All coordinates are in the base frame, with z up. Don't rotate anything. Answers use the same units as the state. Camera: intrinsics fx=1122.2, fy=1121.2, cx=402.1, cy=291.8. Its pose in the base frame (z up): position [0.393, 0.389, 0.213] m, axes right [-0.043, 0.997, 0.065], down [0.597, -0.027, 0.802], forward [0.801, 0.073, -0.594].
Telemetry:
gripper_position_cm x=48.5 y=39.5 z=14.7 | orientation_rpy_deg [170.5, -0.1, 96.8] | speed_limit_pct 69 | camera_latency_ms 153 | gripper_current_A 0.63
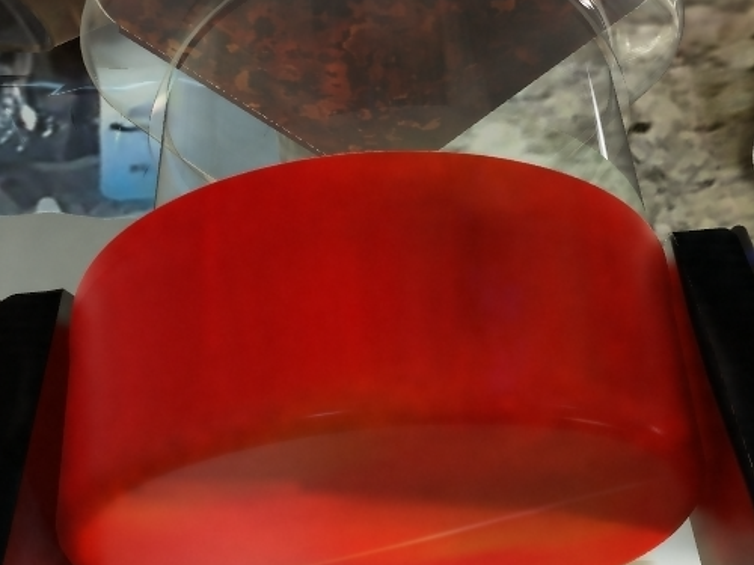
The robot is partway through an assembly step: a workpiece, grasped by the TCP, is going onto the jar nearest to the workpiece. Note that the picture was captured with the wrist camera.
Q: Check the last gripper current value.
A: 0.63 A
